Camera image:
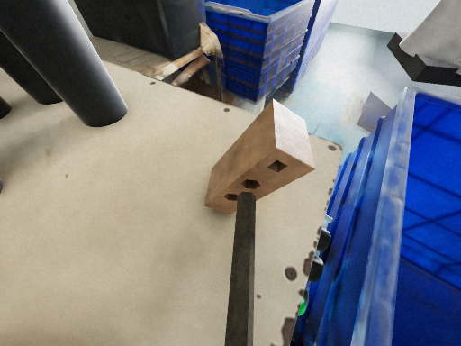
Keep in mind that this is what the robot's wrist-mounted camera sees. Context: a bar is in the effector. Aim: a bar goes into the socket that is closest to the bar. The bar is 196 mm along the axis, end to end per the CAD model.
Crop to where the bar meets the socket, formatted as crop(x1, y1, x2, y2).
crop(190, 140, 320, 270)
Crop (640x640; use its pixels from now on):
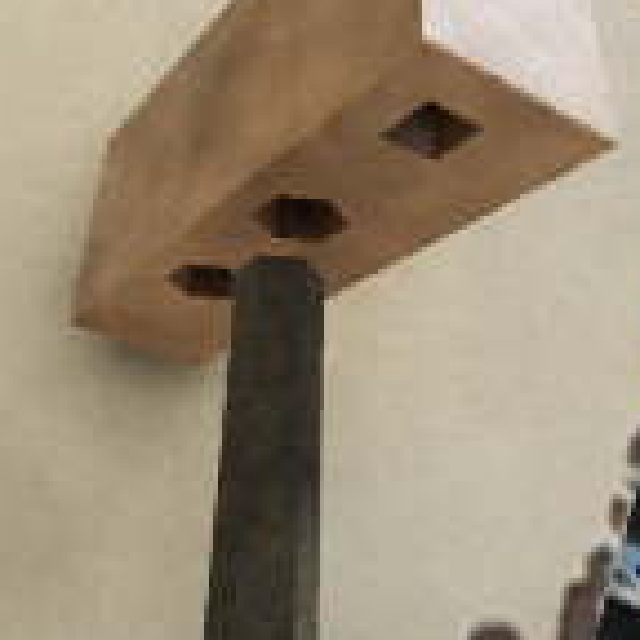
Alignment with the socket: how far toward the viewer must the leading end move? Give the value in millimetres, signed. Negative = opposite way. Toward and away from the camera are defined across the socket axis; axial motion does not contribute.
-8.2
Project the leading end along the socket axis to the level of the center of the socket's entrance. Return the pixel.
(286, 184)
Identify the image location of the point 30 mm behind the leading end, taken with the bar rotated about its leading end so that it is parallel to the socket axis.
(262, 559)
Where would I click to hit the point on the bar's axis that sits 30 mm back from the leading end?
(265, 559)
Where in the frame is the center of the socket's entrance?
(300, 219)
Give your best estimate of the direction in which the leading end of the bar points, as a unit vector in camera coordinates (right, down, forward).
[0.10, -0.81, 0.57]
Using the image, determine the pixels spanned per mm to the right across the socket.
7.7
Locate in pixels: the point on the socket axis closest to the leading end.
(296, 306)
